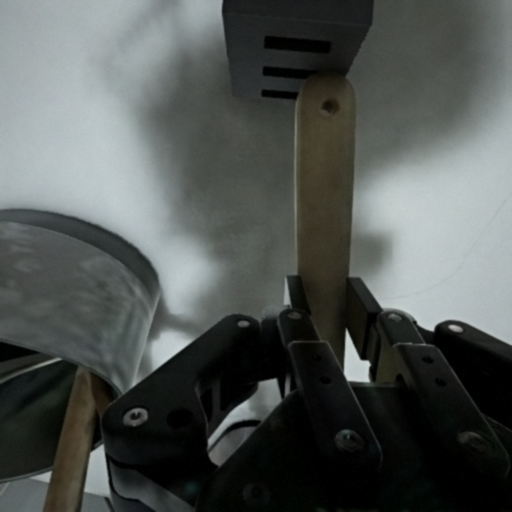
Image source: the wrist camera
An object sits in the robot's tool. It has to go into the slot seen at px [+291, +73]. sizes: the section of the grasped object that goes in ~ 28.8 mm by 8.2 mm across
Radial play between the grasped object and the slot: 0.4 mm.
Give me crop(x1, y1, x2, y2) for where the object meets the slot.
crop(160, 10, 430, 280)
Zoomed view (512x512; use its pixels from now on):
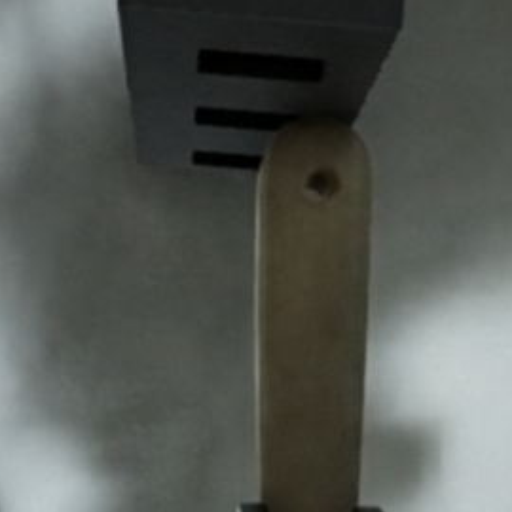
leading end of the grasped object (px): (315, 123)
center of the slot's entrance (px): (249, 120)
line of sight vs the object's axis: 60°
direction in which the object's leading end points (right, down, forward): [0.03, -1.00, 0.05]
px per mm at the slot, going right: 3.8
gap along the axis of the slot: 1.1 mm
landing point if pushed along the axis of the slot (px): (315, 119)
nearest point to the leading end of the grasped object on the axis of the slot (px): (249, 124)
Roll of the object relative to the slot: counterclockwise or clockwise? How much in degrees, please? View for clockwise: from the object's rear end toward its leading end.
clockwise, 1°
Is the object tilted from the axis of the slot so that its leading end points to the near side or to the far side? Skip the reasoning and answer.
far side
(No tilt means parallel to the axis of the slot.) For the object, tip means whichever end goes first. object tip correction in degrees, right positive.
3
